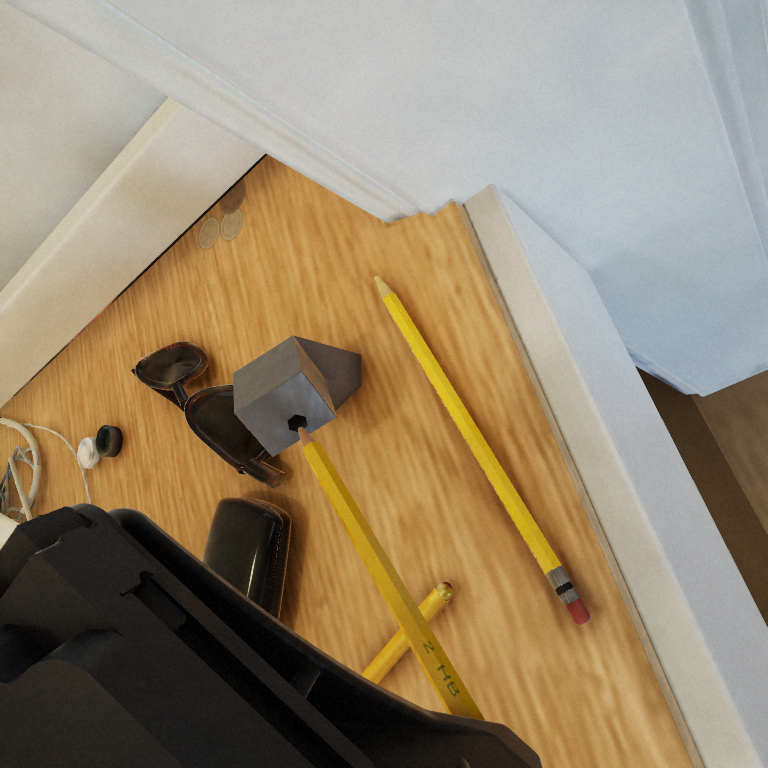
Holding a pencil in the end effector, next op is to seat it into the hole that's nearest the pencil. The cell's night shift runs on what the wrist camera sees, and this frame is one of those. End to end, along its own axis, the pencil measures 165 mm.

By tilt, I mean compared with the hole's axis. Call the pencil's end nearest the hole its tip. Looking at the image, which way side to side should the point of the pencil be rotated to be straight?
Right
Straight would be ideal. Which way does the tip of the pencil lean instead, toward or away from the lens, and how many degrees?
Toward the lens, 10°
